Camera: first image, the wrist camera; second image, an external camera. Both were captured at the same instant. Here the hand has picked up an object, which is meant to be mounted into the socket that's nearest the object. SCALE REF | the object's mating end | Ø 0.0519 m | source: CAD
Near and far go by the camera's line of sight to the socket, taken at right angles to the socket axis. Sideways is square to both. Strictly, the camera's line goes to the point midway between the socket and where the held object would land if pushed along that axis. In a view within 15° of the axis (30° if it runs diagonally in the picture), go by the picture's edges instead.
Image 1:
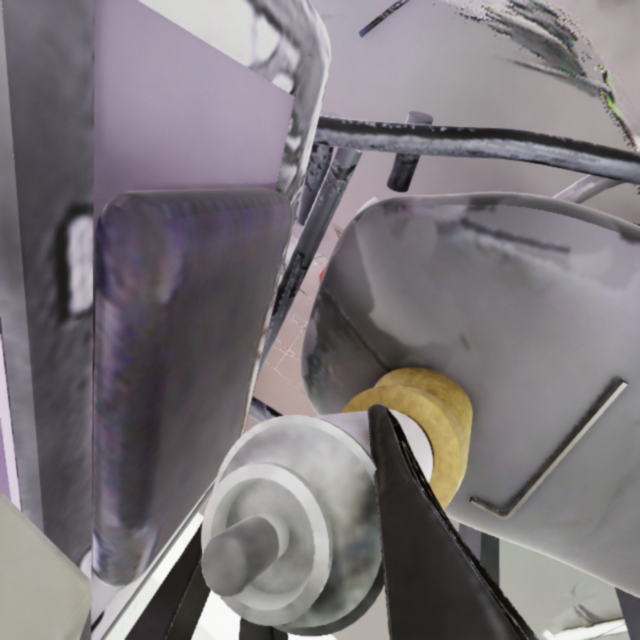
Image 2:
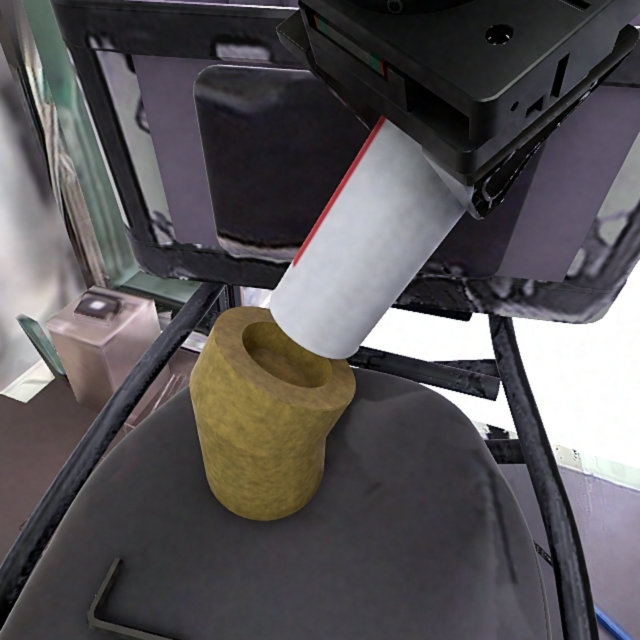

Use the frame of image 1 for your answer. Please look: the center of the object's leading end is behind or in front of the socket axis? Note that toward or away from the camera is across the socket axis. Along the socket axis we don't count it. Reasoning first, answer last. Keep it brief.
Image 1: leading end at (384, 456), socket at (390, 453)
Image 2: leading end at (314, 321), socket at (288, 352)
Let g be the gap along the axis, d the offset away from image 1's camera, and s the offset downward in image 1
s ≈ 0.0 mm
In image 1 it looks 3.7 mm out along the axis: 0.31 g + 0.95 d = 3.7
In image 2 it looks 20.0 mm out along the axis: 0.86 g + 0.23 d - 0.45 s = 20.0
Solving: g = 24.3 mm, d = -4.0 mm
Answer: in front

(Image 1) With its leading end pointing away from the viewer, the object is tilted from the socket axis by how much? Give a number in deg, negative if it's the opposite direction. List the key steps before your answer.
Leading end at (384, 456)
50 mm back along its center line: (361, 472)
If it were straight, that would be at (350, 472)
The difference has a component of 9.7 px toward the viewer
At about 2.11 px/mm, that's 9.7 / 2.11 = 4.6 mm
Its tail end leans asin(4.6 / 50) = 5° that way, so its leading end points away from the viewer
Answer: 5
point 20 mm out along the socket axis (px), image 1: (380, 458)
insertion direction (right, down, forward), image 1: [0.45, 0.18, 0.87]
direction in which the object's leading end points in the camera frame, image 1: [0.36, 0.20, 0.91]
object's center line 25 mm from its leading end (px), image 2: (340, 284)
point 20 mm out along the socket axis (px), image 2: (305, 323)
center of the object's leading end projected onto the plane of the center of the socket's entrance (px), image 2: (293, 357)
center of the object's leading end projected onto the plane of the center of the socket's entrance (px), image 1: (396, 450)
